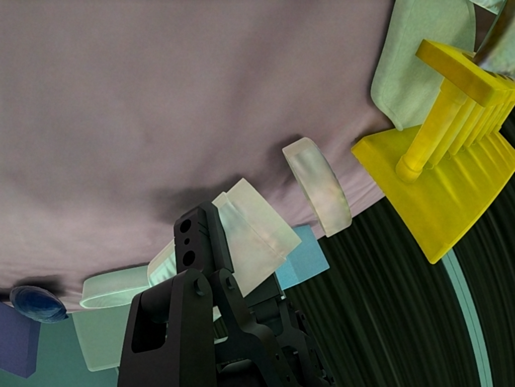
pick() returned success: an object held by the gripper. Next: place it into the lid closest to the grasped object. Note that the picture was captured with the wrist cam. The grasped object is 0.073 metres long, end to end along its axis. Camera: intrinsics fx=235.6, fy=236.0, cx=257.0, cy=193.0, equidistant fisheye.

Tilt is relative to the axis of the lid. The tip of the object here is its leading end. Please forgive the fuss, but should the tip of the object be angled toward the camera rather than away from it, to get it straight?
Yes

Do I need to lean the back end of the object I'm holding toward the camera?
No.

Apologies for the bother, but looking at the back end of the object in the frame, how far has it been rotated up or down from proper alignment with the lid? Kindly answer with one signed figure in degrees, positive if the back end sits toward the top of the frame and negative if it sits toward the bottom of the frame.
-16.0°

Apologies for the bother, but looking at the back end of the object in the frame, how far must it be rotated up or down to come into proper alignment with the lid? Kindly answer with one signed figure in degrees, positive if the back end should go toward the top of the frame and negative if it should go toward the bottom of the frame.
+16.0°

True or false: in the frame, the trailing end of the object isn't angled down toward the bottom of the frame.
False
